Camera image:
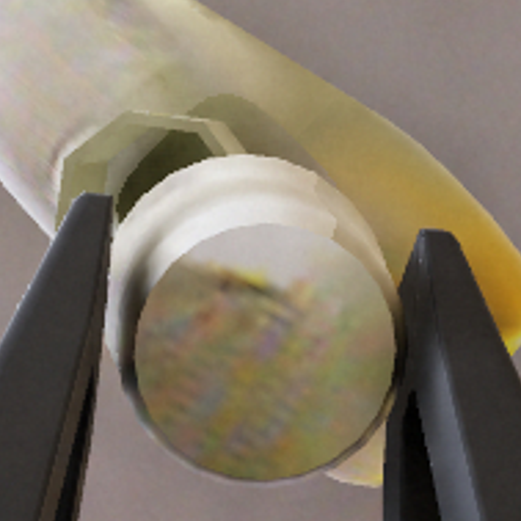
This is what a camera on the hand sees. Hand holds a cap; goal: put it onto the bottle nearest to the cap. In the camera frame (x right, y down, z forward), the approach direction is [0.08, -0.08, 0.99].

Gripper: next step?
Swing the cap's tail end 10° left and 4° up in the image, pivoting on its leading end. Shift the cap 12.8 mm left and 7.7 mm up in the image. Then guide it straight on.
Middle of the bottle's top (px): (152, 211)
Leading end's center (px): (243, 295)
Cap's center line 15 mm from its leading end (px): (255, 325)
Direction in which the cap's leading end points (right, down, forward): [-0.09, -0.15, 0.98]
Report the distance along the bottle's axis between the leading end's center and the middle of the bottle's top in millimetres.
Can't tell exactly when looking along the axis: roughly 3 to 21 mm. A side view would settle it.
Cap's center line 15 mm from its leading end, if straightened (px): (228, 314)
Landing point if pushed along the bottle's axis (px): (259, 276)
